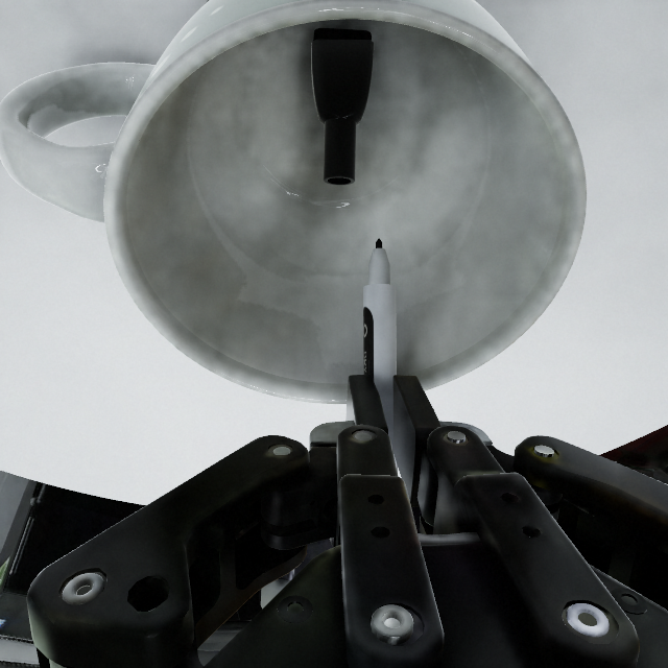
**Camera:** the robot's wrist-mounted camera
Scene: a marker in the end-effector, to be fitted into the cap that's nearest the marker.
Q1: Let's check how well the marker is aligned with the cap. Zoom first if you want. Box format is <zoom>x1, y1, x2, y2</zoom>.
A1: <zoom>280, 150, 480, 350</zoom>
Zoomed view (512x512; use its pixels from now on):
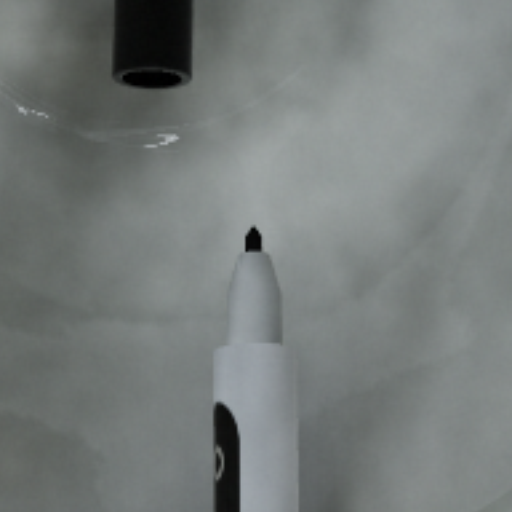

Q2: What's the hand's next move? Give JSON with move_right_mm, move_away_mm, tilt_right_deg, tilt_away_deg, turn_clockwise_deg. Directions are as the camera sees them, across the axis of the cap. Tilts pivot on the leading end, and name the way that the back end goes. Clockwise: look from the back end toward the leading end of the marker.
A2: {"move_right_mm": -12.9, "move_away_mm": 0.3, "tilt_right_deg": -1, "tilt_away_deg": 7, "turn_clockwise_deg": 0}
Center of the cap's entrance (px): [151, 79]
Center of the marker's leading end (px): [253, 224]
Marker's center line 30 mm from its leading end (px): [255, 466]
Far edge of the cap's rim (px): [152, 87]
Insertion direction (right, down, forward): [0.02, -1.00, 0.02]
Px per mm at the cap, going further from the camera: 2.3
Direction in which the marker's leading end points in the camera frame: [0.00, -0.99, 0.14]
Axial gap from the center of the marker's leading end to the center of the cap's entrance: 18 mm
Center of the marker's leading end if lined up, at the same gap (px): [148, 223]
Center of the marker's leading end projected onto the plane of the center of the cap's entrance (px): [256, 79]
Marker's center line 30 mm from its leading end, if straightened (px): [248, 469]
